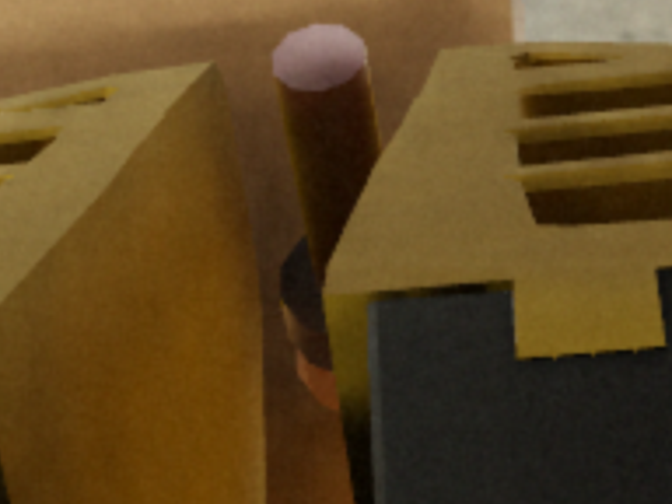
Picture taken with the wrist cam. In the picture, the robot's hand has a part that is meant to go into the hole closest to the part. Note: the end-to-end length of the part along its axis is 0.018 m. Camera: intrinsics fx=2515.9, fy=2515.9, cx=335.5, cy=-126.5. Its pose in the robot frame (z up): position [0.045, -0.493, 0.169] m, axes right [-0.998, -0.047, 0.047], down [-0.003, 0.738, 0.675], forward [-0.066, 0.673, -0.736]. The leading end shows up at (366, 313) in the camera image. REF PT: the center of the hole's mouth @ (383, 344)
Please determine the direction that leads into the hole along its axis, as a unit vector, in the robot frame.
[-0.18, 0.98, 0.00]
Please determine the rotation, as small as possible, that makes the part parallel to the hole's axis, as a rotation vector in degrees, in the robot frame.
[-3, -1, 0]
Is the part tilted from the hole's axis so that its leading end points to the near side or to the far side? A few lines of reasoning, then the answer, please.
If it were straight, the part would be seen about 38° from end-on
It's seen about 41° from end-on
Its tail end leans 41 - 38 = 3° to the far side, so its leading end points to the near side
Answer: Near side
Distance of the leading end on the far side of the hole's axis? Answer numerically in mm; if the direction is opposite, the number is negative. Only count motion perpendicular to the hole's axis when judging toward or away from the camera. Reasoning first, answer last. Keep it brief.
Leading end at (366, 313), hole at (383, 344)
Gap along the axis ≈ 2.7 mm
Pushed straight in, it lands at (373, 344)
Its miss has a component of 2.1 px to the far side
Scale that way ≈ 15.61 px/mm
Offset = 2.1 / 15.61 = 0.1 mm
Answer: 0.1
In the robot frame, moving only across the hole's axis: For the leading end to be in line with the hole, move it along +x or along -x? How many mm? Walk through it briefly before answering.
Move right ≈ 0.5 mm, along [-0.98, -0.18, -0.11]
Move to the far side ≈ -0.1 mm, along [0.11, 0.02, -0.99]
x: 0.5 × -0.98 + -0.1 × 0.11 = -0.5 mm
Answer: 0.5 mm -x
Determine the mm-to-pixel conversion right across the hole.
19.2
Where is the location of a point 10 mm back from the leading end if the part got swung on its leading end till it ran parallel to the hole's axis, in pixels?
(340, 188)
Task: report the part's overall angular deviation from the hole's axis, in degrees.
3
